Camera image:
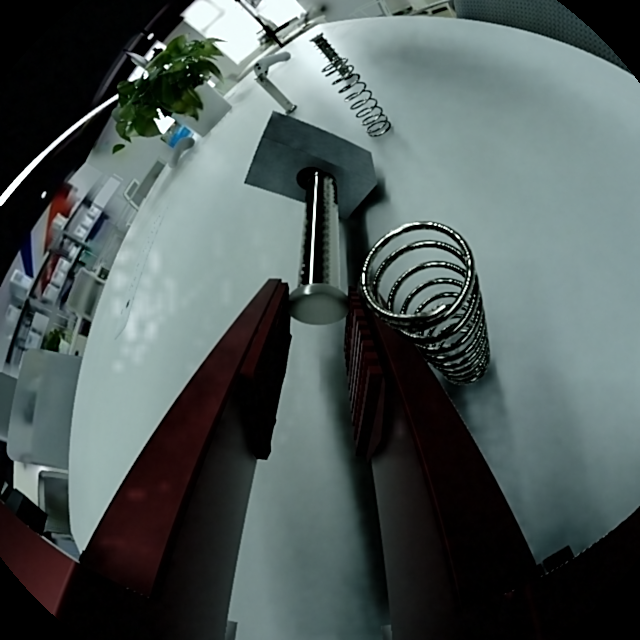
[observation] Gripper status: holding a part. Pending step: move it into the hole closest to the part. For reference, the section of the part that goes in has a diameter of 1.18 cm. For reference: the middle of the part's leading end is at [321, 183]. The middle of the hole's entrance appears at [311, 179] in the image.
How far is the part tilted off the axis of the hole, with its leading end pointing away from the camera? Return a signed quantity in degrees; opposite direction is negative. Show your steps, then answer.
If it were straight, the part would be seen about 37° from end-on
It's seen about 33° from end-on
Its tail end leans 37 - 33 = 4° towards the camera, so its leading end points away from the camera
Answer: 4
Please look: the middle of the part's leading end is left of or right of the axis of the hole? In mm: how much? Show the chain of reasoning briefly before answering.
Leading end at [321, 183], hole at [311, 179]
Gap along the axis ≈ 2.5 mm
Pushed straight in, it lands at [322, 179]
Its miss has a component of 10.4 px right
Scale that way ≈ 2.48 px/mm
Offset = 10.4 / 2.48 = 4.2 mm
Answer: right, 4.2 mm
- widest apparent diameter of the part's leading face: 30 px
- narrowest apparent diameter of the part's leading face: 24 px
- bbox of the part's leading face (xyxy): [307, 171, 336, 194]
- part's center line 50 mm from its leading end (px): [318, 282]
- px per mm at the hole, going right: 2.5
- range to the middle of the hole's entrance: 11.6 cm
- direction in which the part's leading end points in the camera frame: [0.02, -0.88, 0.48]
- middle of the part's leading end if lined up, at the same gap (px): [311, 182]
